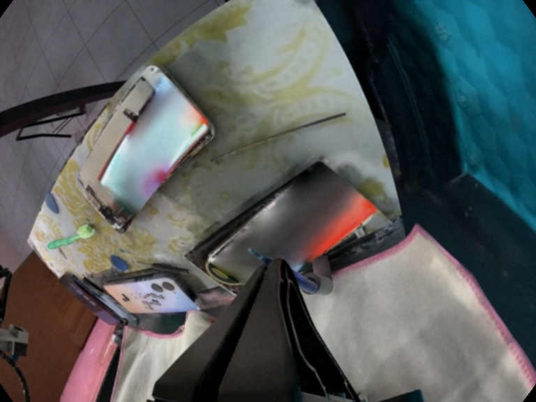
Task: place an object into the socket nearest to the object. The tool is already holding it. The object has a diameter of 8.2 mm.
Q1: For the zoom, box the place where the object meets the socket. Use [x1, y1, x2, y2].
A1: [250, 230, 350, 330]
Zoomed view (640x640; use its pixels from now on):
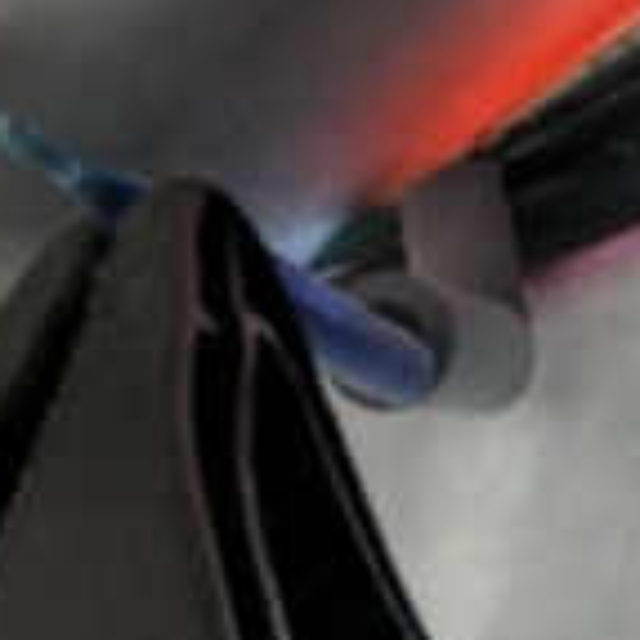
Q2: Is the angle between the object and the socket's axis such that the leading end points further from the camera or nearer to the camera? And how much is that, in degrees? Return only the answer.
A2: further, 1°
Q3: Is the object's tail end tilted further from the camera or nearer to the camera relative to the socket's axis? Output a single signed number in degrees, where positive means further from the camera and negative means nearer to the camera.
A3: -1
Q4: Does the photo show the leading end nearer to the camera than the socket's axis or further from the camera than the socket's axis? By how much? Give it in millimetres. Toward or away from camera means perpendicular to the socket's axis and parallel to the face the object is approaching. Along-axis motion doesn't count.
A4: nearer, 3 mm
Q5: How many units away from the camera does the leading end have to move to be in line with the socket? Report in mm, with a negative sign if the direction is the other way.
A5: 3
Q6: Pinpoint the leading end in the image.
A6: x=400, y=371
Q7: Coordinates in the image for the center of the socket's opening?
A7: x=385, y=340
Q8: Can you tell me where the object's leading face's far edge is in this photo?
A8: x=369, y=364
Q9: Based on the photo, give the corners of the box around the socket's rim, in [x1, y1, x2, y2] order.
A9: [346, 300, 424, 381]
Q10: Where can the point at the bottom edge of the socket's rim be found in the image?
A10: x=376, y=381
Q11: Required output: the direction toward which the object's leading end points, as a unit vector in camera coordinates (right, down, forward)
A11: [0.45, 0.50, 0.74]
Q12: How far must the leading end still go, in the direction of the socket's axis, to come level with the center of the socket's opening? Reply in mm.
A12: 2 mm
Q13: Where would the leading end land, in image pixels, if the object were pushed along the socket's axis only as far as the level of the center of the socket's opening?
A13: x=405, y=371
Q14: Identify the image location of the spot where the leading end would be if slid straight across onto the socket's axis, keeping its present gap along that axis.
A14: x=380, y=339
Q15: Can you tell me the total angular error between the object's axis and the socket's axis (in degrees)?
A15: 7°
